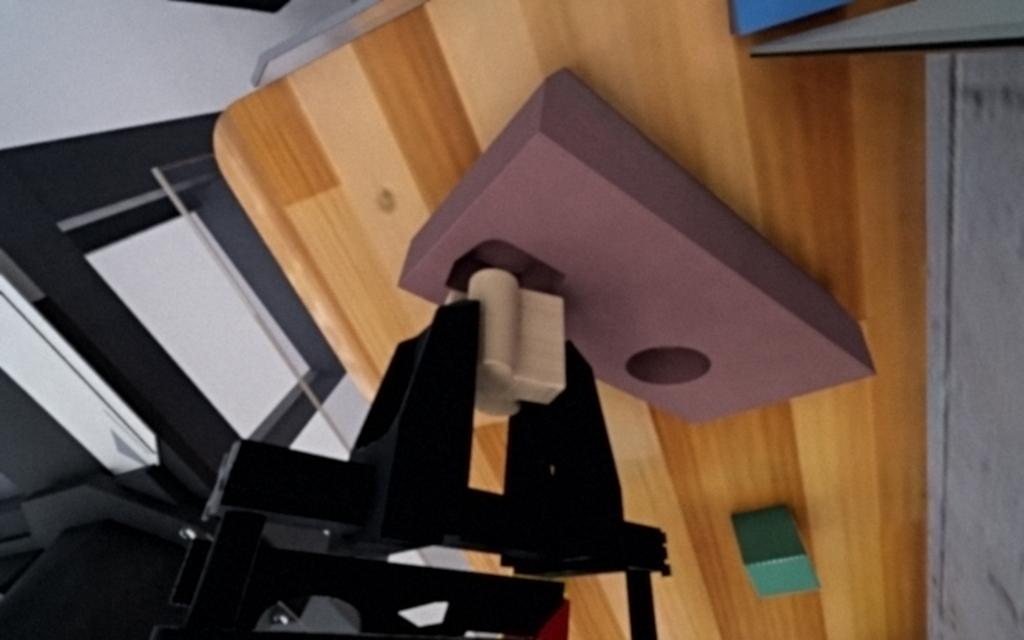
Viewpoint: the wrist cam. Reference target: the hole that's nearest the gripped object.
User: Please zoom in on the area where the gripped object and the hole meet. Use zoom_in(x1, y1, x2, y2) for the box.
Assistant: zoom_in(380, 160, 660, 440)
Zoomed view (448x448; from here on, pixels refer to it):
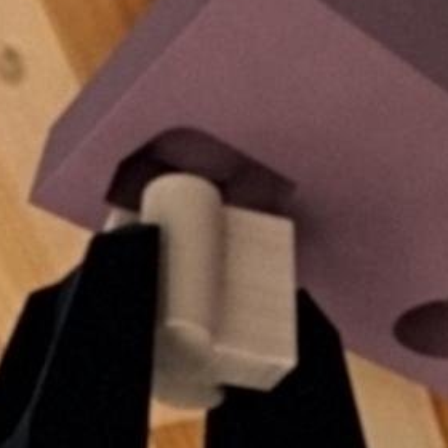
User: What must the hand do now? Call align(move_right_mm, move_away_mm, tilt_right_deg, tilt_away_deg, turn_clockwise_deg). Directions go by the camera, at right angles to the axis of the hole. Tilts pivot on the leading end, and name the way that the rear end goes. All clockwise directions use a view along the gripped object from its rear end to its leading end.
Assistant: align(-0.2, 1.6, -4, 0, 0)
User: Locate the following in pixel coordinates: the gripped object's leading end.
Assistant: [191, 232]
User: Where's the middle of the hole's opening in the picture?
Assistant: [196, 192]
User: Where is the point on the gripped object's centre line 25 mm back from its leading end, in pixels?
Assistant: [183, 367]
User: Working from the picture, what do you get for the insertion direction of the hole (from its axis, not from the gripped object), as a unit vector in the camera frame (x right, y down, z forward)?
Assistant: [0.11, -0.83, 0.54]
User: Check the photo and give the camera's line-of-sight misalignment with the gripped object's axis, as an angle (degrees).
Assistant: 55°
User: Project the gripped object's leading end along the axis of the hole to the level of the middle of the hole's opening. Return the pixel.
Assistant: [198, 187]
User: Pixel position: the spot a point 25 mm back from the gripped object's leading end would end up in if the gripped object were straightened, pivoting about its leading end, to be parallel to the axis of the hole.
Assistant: [170, 366]
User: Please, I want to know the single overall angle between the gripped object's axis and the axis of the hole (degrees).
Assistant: 4°
